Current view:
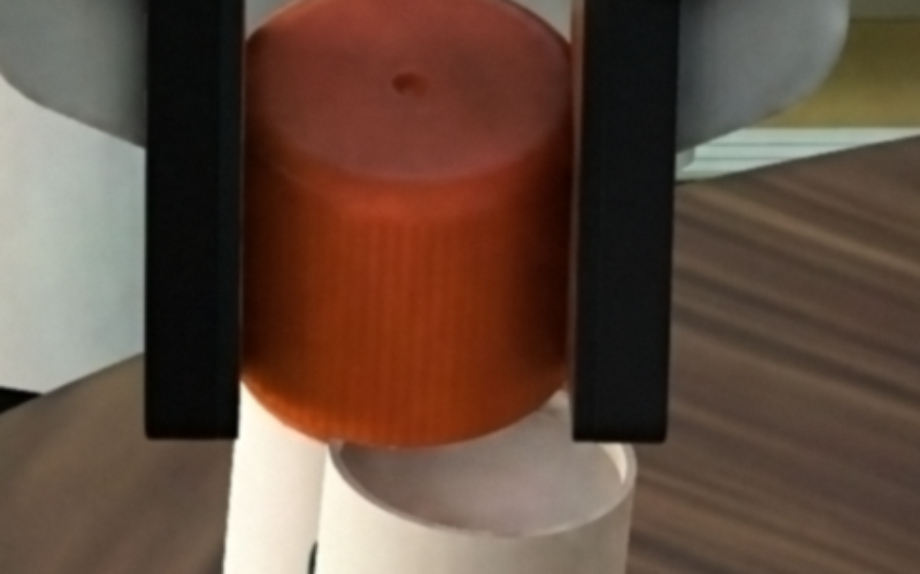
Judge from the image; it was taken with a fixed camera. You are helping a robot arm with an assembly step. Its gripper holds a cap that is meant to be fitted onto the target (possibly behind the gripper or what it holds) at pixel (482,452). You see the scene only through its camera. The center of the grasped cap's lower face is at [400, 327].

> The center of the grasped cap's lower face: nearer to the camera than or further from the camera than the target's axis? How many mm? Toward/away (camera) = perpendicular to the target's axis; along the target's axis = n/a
0 mm

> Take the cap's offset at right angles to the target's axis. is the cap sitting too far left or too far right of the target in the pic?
too far left

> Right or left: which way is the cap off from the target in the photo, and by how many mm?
Left, 7 mm

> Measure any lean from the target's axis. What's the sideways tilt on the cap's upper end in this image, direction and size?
Left, 2.8°

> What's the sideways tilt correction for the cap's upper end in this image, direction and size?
Right, 2.8°

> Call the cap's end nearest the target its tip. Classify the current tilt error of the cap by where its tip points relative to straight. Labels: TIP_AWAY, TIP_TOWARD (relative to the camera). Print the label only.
TIP_AWAY

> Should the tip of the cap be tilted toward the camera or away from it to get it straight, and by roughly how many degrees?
Toward the camera, 11.3°
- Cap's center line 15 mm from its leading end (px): [406, 179]
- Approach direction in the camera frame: [-0.09, 0.86, 0.51]
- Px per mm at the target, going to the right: 13.0
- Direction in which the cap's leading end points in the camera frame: [-0.03, 0.74, 0.67]
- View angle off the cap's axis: 48.2°
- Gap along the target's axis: 10 mm
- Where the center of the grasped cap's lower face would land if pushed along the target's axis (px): [389, 440]
